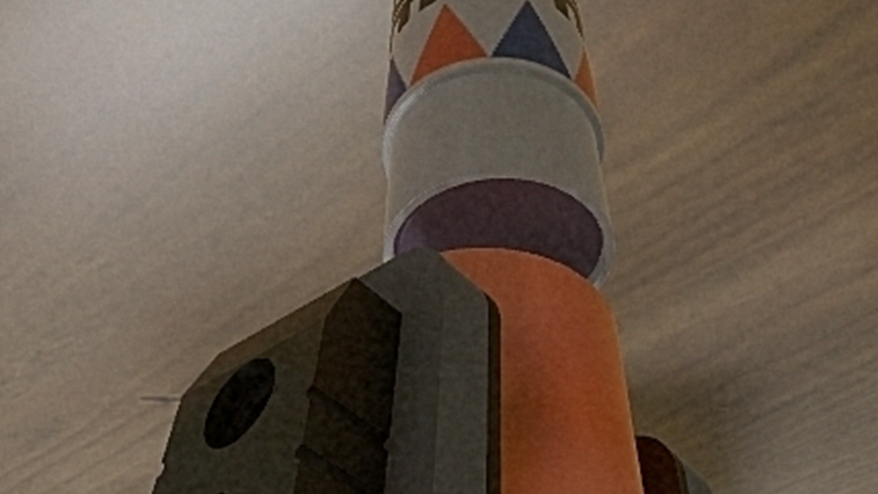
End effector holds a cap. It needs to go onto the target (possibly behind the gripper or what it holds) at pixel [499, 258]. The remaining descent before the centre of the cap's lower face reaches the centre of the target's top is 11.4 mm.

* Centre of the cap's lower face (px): [478, 347]
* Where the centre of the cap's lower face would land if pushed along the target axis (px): [475, 261]
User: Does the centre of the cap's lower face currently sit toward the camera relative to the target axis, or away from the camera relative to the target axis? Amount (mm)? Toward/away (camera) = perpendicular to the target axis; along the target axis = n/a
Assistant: 0.2 mm away
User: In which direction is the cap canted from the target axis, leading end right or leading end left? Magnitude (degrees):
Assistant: 0°
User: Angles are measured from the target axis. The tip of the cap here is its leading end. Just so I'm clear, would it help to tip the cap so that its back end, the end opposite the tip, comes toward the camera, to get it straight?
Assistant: No
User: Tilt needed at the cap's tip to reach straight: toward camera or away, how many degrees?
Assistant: Toward, 2°
